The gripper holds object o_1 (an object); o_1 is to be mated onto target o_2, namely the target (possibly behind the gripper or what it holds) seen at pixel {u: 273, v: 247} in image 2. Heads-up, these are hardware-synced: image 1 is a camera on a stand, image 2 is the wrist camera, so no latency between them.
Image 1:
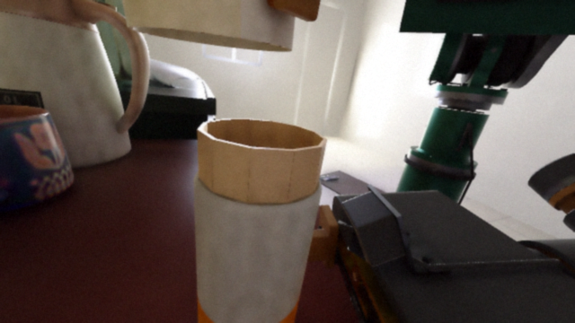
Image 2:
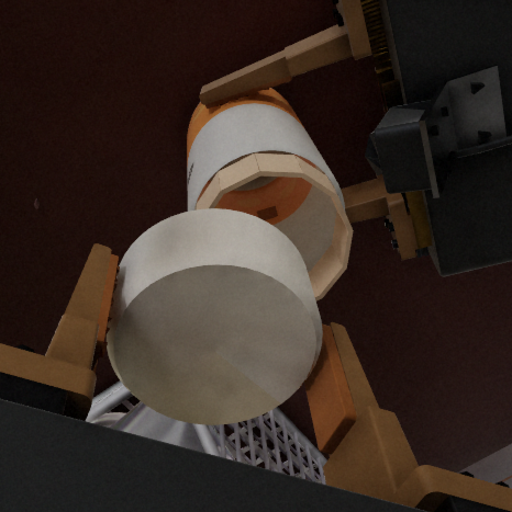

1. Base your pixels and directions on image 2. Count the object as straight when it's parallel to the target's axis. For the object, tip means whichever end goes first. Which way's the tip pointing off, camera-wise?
Toward the camera.
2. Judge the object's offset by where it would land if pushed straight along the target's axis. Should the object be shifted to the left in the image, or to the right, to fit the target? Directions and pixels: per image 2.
It should be shifted to the right.
